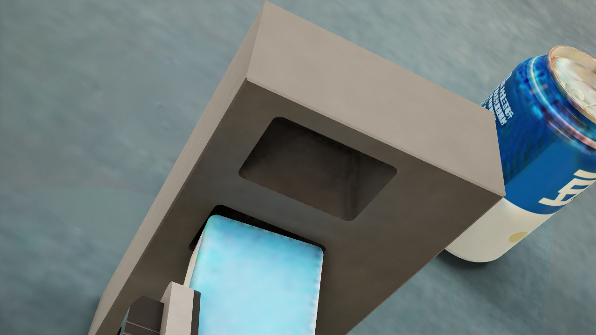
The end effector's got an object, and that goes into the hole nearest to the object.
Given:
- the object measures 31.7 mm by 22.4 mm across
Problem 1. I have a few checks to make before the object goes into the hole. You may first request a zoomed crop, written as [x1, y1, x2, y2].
[130, 55, 410, 335]
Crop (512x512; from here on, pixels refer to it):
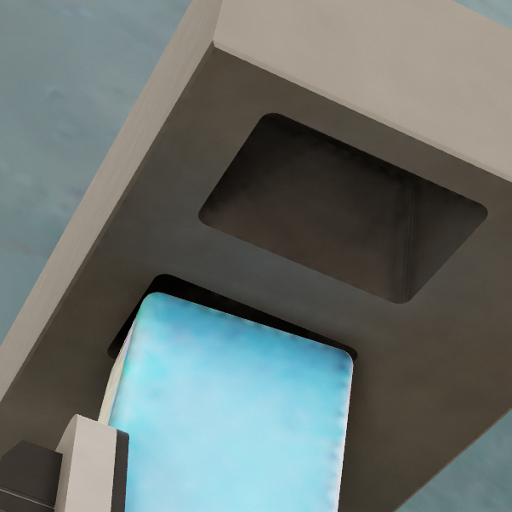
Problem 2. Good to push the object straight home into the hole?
Not yet. Roll the object 6° clockwise, as seen from its rear end. Then push it straight in.
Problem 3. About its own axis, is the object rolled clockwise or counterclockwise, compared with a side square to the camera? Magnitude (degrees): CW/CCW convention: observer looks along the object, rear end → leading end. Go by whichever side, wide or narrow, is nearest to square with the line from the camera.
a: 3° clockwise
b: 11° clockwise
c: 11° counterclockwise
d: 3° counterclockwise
b
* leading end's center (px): [231, 358]
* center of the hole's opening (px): [230, 353]
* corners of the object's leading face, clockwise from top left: [149, 283], [357, 349], [304, 424], [112, 366]
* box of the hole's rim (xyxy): [103, 270, 362, 427]
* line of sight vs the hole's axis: 53°
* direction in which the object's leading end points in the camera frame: [0.11, -0.73, 0.68]
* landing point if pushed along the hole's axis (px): [232, 353]
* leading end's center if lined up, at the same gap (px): [229, 358]
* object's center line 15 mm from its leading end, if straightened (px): [215, 443]
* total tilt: 2°
